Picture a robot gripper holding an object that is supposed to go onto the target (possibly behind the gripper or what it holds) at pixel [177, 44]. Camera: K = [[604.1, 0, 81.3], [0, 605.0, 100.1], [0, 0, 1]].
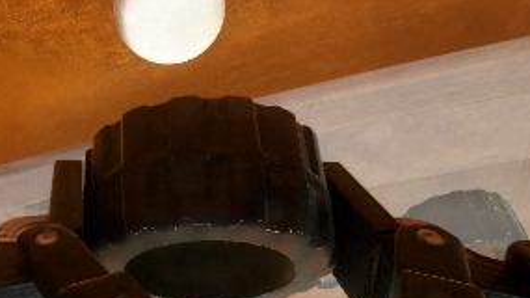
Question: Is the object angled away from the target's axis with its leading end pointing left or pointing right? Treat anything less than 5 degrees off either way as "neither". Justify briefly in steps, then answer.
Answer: Leading end at [198, 160]
30 mm back along its center line: [207, 268]
If it were straight, that would be at [224, 260]
The difference has a component of 18.7 px left
At about 4.26 px/mm, that's 18.7 / 4.26 = 4.4 mm
Its back end leans asin(4.4 / 30) = 8° that way, so its leading end points right
Final answer: right
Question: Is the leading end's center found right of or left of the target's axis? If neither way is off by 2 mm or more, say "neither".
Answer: left
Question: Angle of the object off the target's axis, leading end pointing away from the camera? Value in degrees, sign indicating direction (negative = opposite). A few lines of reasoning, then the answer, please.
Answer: If it were straight, the object would be seen about 54° from end-on
It's seen about 59° from end-on
Its back end leans 59 - 54 = 5° away from the camera, so its leading end points toward the camera
Final answer: -5
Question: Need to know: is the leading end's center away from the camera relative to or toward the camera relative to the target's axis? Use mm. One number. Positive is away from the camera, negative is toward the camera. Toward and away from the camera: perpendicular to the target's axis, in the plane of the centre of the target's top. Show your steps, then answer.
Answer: Leading end at [198, 160], target at [177, 44]
Gap along the axis ≈ 42.6 mm
Pushed straight on, it lands at [171, 54]
Its miss has a component of 7.7 px away from the camera
Scale that way ≈ 2.32 px/mm
Offset = 7.7 / 2.32 = 3.3 mm
Final answer: 3.3
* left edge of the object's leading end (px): [89, 171]
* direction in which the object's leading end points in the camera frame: [0.05, -0.81, 0.59]
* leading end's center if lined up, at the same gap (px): [206, 150]
